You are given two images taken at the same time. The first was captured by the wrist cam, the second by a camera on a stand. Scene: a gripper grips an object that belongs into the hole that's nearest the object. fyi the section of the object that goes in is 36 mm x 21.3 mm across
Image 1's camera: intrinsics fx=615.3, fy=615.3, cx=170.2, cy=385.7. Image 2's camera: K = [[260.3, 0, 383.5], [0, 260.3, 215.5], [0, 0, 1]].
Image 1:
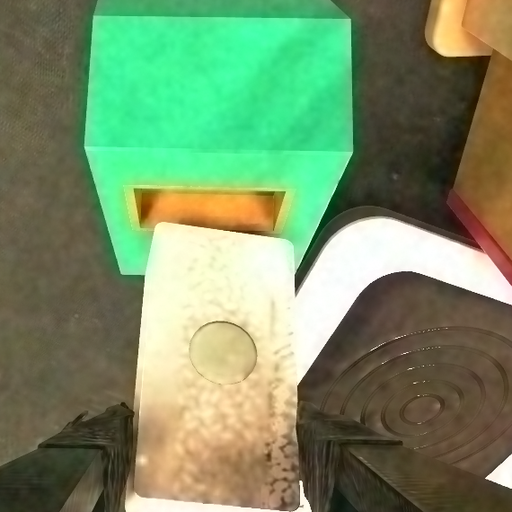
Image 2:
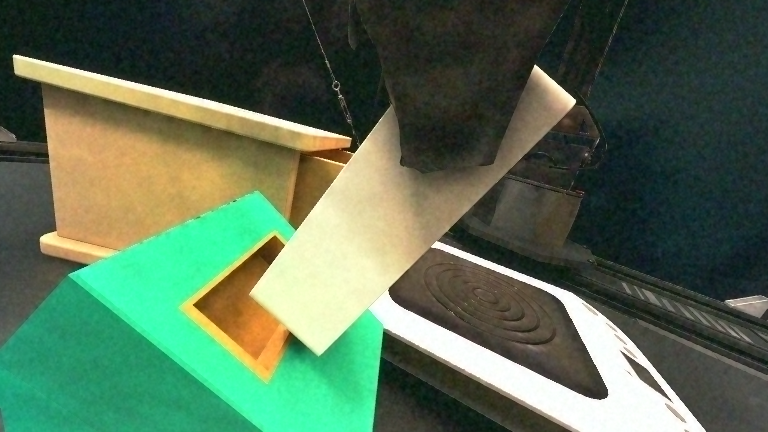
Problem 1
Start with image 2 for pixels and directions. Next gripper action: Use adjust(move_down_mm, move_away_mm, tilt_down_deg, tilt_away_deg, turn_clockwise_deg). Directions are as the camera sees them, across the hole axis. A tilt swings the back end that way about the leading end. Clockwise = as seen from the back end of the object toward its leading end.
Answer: adjust(-7.6, -5.0, 12, 4, -10)
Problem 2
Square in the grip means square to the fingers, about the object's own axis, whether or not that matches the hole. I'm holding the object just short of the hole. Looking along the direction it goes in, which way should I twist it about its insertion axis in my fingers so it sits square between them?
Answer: Counterclockwise
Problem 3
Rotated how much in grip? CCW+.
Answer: -9°
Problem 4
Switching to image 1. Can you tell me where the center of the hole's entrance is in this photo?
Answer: (207, 211)
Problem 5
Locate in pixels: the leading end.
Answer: (216, 254)
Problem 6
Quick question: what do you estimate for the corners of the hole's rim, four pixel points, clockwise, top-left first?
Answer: (133, 188), (286, 191), (273, 231), (140, 228)
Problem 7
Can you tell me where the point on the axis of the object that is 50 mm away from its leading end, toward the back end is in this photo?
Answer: (209, 429)
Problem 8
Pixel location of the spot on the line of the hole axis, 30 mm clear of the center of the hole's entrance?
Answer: (204, 322)
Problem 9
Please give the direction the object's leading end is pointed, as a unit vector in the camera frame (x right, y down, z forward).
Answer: [0.06, -0.92, 0.39]
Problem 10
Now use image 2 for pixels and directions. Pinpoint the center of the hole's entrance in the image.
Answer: (272, 289)
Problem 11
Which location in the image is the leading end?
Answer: (316, 290)
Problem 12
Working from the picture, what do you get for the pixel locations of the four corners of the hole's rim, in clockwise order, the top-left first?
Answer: (192, 304), (275, 234), (318, 280), (268, 371)
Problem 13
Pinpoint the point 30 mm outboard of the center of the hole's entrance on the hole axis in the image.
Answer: (351, 231)
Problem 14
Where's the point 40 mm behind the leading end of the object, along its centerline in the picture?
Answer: (405, 189)
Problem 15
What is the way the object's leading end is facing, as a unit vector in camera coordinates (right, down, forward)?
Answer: [-0.63, 0.71, 0.32]
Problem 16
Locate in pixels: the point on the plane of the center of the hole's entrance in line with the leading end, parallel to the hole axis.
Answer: (297, 303)
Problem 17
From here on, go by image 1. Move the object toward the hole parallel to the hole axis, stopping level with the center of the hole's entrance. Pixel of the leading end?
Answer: (217, 226)
